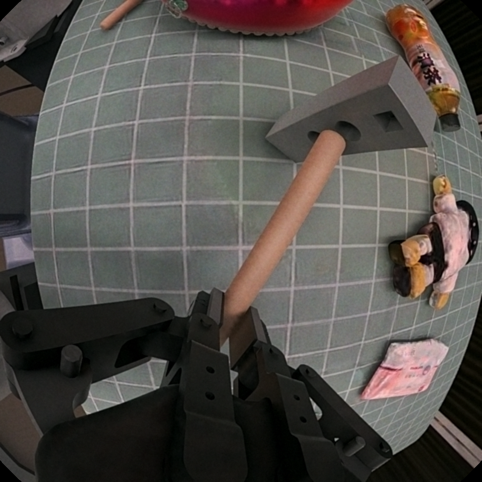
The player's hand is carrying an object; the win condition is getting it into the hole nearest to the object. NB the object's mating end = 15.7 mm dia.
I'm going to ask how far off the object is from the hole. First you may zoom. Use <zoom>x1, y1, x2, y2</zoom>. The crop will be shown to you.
<zoom>270, 110, 390, 230</zoom>
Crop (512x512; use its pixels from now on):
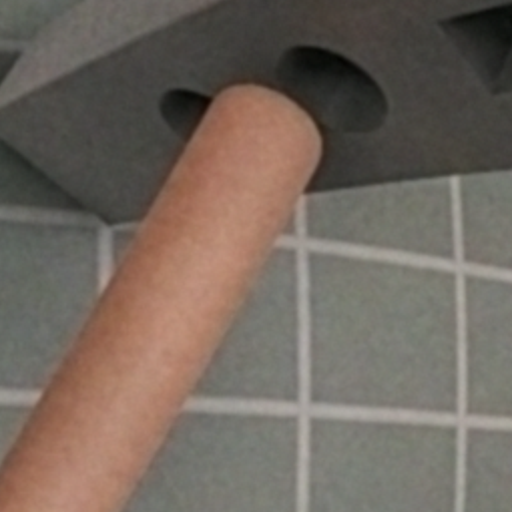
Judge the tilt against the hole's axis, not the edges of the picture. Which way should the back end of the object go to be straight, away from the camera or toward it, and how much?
Toward the camera, 5 degrees.
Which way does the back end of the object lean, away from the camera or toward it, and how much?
Away from the camera, 5 degrees.
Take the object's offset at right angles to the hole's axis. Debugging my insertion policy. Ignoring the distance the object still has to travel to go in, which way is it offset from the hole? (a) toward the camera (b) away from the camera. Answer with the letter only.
b
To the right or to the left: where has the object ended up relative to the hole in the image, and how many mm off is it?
To the left, 4.9 mm
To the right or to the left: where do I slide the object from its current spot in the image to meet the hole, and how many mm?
To the right, 4.9 mm
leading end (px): (276, 112)
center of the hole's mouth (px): (331, 90)
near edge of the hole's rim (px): (349, 58)
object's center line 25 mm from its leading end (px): (191, 262)
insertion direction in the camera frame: [0.53, -0.85, -0.03]
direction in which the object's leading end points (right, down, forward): [0.51, -0.85, -0.12]
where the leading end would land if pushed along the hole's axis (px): (293, 82)
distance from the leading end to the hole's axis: 5.7 mm
